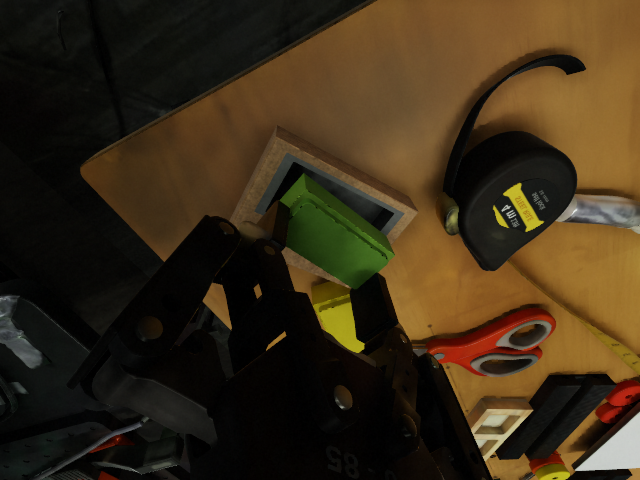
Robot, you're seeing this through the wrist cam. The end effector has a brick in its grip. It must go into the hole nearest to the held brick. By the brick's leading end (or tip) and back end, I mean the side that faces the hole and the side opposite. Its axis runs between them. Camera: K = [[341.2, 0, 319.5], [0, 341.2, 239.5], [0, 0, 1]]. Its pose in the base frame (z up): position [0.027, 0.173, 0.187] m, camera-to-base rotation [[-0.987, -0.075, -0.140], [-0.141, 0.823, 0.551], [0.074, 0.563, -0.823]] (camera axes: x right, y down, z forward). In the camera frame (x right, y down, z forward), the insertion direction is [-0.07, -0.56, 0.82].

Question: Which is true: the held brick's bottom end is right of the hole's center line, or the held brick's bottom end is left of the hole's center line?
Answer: Left
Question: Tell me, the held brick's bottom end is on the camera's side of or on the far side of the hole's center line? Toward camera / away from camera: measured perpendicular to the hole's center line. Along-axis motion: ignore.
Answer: Far side
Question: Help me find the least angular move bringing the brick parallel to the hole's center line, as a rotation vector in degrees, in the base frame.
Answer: [-1, 0, 0]
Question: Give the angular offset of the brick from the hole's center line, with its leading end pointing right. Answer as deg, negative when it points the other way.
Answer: -1
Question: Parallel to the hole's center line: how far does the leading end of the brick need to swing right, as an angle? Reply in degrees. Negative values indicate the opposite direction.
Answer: 1
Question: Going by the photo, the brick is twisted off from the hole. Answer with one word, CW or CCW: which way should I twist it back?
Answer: CCW
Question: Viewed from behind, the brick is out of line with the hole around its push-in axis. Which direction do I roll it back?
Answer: Counterclockwise
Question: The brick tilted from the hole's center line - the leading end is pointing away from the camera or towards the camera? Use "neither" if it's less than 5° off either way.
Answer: neither
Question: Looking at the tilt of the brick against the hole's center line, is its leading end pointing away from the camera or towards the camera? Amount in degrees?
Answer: Away, 1°
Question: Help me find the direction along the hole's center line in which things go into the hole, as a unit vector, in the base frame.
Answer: [0.00, 0.00, -1.00]
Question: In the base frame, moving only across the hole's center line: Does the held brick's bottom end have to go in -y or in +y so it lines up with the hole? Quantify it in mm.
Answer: -y, 7.1 mm
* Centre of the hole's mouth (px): (331, 212)
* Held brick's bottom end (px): (329, 225)
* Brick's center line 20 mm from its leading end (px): (333, 245)
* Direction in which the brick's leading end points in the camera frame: [-0.08, -0.55, 0.83]
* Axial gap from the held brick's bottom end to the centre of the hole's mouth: 2.8 mm
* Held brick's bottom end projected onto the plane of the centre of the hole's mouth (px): (328, 223)
